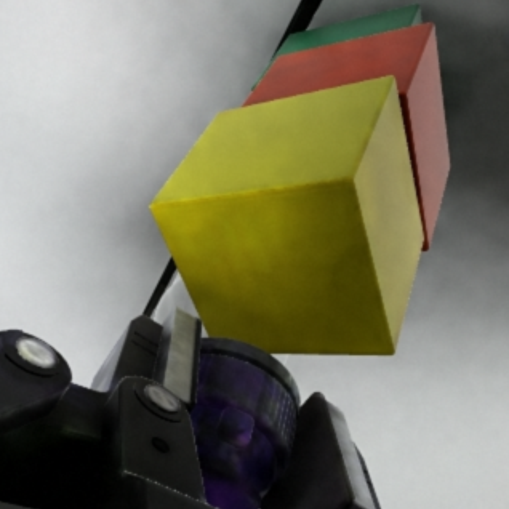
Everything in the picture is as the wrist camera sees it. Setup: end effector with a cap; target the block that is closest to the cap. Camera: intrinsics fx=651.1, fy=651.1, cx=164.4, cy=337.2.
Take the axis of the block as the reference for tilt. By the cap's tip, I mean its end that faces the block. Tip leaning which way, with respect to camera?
Away from the camera.
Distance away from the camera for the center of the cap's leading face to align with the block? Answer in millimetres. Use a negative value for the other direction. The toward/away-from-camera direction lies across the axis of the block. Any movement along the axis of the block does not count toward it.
-6
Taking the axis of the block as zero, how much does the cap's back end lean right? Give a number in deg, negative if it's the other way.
+6
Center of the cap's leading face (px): (226, 391)
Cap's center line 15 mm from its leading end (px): (211, 443)
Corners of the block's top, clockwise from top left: (145, 206), (352, 177), (395, 357), (214, 355)
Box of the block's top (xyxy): [145, 177, 395, 357]
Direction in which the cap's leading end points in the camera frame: [0.27, -0.65, 0.71]
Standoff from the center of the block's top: 31 mm
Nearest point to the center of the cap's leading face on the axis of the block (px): (228, 373)
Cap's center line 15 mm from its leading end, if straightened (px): (201, 445)
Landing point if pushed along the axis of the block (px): (268, 300)
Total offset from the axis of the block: 6 mm
